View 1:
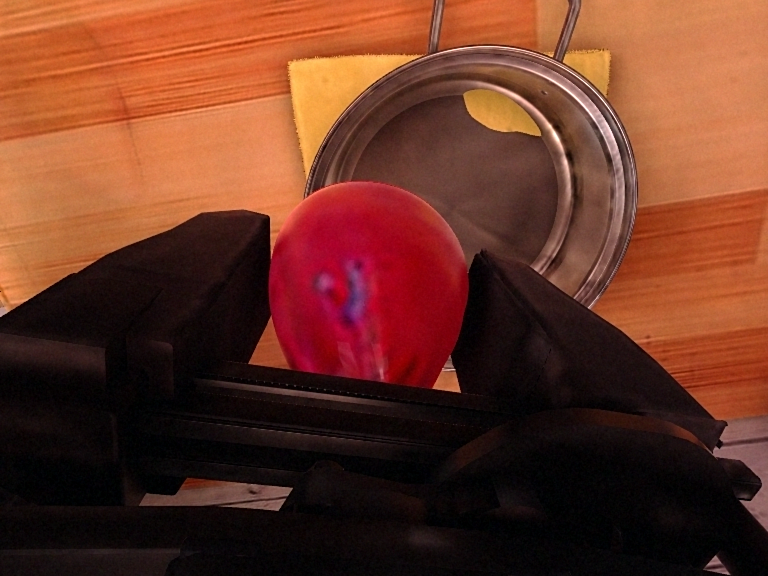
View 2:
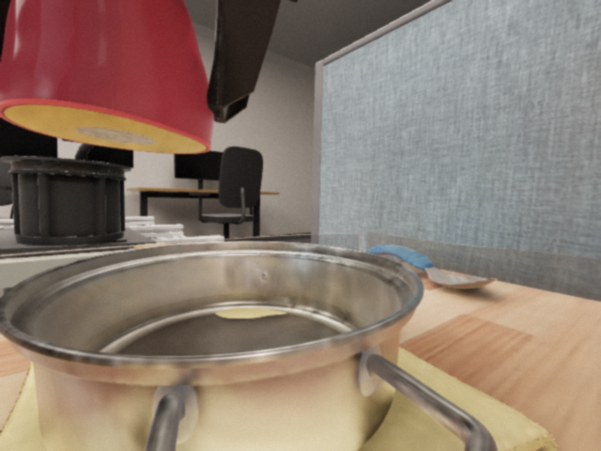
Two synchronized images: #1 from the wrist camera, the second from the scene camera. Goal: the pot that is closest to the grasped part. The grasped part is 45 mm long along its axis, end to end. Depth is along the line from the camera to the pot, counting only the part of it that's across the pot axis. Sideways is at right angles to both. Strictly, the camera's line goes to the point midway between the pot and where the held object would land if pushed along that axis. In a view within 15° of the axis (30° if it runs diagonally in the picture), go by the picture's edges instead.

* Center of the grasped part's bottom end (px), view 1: (365, 273)
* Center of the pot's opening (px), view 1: (468, 231)
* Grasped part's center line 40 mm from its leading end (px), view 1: (370, 369)
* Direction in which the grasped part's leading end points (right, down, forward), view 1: [-0.06, -0.38, 0.92]
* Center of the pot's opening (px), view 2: (241, 266)
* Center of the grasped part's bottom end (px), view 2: (116, 135)
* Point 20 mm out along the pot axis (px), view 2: (241, 198)
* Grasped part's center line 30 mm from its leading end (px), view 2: (120, 1)
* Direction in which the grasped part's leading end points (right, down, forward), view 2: [-0.07, 1.00, 0.06]
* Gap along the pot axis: 34 mm
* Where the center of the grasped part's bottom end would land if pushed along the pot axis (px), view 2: (121, 278)
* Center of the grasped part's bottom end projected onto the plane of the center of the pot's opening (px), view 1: (369, 233)
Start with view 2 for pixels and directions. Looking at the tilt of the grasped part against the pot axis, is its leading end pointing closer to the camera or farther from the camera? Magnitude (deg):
Closer, 0.9 degrees
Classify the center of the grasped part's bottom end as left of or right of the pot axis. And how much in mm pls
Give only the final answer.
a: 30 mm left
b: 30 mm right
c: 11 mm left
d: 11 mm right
a
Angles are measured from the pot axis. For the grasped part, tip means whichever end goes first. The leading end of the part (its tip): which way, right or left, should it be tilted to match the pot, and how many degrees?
Right, 3.0°
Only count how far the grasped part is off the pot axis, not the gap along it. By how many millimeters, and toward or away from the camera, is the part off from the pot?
5 mm toward the camera.
